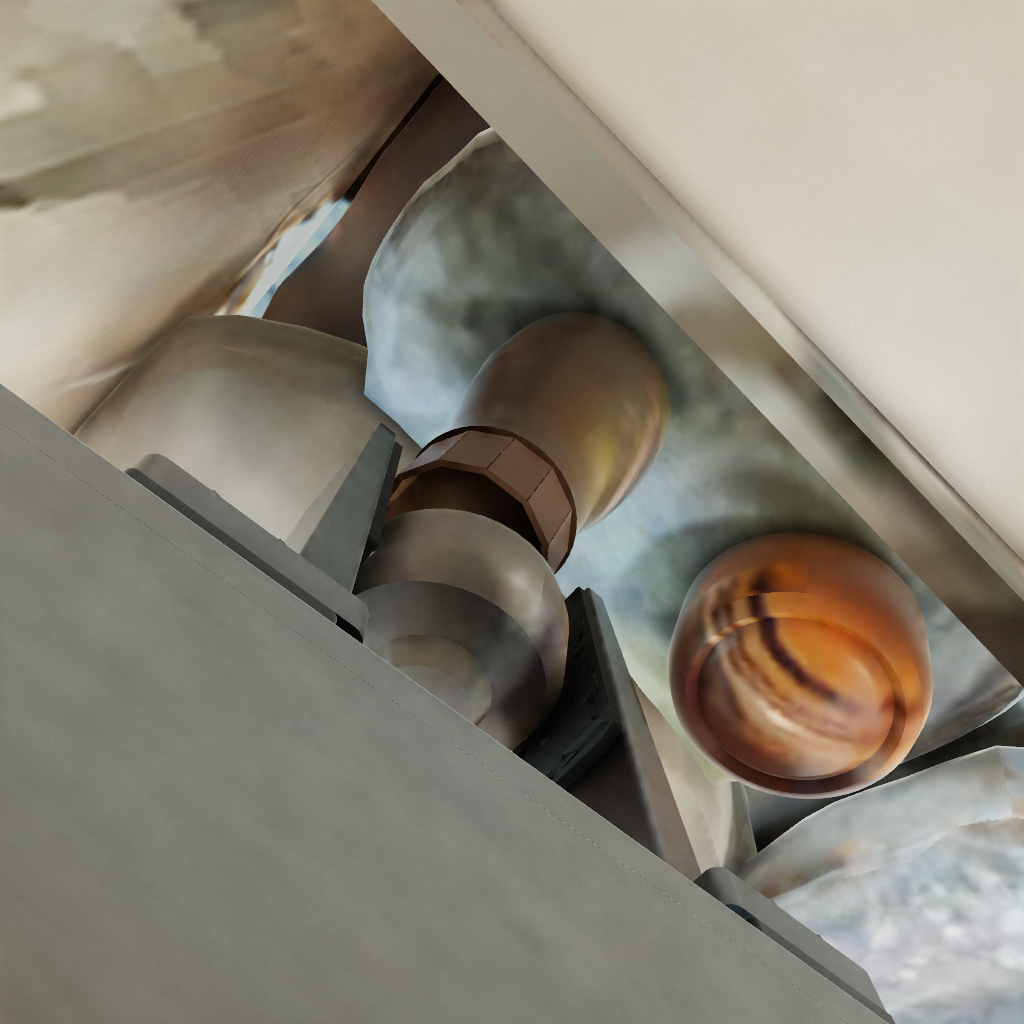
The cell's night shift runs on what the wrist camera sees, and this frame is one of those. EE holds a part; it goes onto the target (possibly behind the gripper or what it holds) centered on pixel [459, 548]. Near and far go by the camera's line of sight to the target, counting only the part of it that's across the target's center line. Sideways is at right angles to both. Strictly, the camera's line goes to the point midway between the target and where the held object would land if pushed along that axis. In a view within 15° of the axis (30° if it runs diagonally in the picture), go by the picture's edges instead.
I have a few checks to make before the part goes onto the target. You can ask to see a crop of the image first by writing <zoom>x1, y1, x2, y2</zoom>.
<zoom>240, 340, 750, 850</zoom>
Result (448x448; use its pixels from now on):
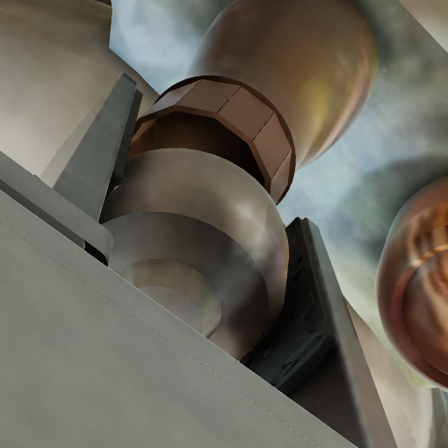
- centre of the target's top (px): [192, 183]
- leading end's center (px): [184, 237]
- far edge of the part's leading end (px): [133, 301]
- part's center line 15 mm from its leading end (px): [170, 282]
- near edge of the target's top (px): [237, 125]
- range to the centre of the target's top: 19.2 cm
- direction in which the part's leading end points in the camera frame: [0.11, -0.48, 0.87]
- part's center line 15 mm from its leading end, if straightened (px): [154, 275]
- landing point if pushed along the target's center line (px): [217, 193]
